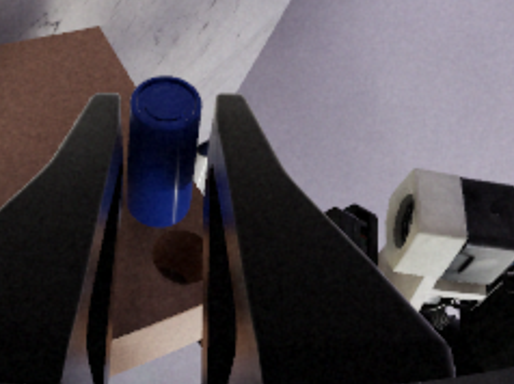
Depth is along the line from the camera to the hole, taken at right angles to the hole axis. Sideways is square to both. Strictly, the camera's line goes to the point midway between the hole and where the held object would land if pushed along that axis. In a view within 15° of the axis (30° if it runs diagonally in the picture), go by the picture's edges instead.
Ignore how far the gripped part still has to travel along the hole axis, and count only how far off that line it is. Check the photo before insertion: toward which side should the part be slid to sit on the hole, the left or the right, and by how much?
The right, 11 mm
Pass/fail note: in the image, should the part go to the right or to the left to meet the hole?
To the right
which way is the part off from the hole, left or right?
left
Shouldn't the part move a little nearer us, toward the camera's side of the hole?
Yes
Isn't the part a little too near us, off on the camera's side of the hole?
No
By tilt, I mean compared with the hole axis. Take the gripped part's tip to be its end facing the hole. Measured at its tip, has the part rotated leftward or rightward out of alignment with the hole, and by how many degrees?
Rightward, 9°
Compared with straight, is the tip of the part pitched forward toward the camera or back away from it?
The tip is pitched back away from the camera.
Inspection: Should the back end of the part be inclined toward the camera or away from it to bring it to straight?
The back end should be inclined 5° away from the camera.
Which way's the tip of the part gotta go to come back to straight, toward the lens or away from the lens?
Toward
